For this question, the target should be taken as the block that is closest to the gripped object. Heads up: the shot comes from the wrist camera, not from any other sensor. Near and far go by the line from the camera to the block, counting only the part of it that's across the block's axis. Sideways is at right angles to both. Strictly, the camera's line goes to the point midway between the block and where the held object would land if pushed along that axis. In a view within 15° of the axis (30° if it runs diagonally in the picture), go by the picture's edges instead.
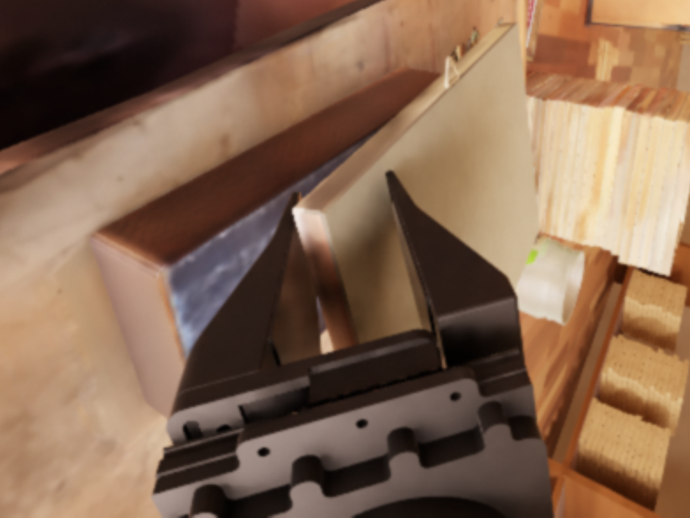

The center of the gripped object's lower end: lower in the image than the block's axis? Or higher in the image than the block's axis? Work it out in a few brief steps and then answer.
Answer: Leading end at (454, 221), block at (363, 217)
Gap along the axis ≈ 53.3 mm
Pushed straight on, it lands at (375, 195)
Its miss has a component of 25.6 px up in the image
Scale that way ≈ 1.75 px/mm
Offset = 25.6 / 1.75 = 14.6 mm
Answer: Higher
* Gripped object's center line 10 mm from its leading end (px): (471, 223)
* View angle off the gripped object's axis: 67°
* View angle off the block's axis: 58°
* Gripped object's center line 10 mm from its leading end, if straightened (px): (470, 226)
